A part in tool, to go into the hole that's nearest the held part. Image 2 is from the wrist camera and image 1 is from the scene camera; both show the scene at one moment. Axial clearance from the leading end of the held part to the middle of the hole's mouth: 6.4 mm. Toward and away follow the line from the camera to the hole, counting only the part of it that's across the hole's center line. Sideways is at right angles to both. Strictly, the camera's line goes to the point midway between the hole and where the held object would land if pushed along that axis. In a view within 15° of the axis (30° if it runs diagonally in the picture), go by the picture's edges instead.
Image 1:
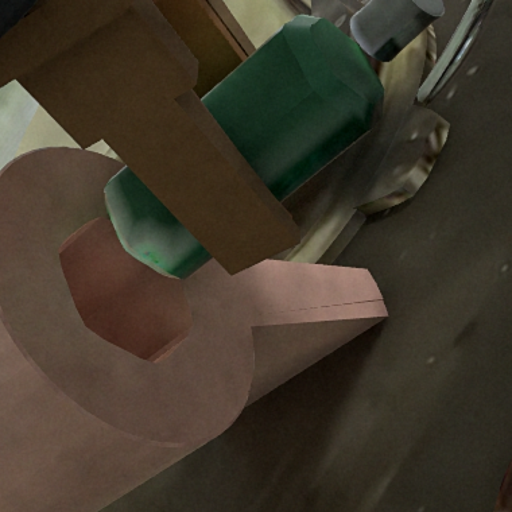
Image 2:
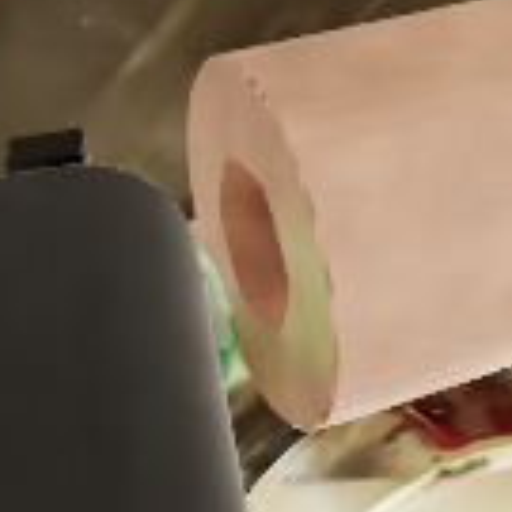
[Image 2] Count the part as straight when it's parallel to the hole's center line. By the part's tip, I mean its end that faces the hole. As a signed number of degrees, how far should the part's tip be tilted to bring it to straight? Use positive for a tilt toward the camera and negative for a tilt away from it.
-4°
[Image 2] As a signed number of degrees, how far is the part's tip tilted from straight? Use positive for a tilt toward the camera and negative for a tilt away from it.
+4°
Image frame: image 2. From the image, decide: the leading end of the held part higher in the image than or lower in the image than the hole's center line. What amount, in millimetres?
Lower, 8.1 mm
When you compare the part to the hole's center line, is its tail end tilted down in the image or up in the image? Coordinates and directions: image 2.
Down
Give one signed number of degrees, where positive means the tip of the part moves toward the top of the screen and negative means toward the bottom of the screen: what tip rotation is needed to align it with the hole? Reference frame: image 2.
-3
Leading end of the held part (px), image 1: [145, 232]
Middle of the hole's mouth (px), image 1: [128, 288]
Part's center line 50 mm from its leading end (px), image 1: [347, 59]
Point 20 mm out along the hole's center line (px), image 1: [198, 231]
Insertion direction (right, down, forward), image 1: [-0.61, 0.47, 0.64]
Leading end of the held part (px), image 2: [224, 305]
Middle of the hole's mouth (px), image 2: [252, 246]
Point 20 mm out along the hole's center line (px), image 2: [133, 275]
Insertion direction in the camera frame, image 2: [0.92, -0.16, 0.35]
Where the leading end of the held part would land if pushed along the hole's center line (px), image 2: [260, 295]
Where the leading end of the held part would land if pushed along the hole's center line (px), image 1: [124, 250]
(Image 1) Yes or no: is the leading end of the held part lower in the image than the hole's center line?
No
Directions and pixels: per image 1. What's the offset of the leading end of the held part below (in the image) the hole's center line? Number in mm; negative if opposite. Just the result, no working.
-5.9
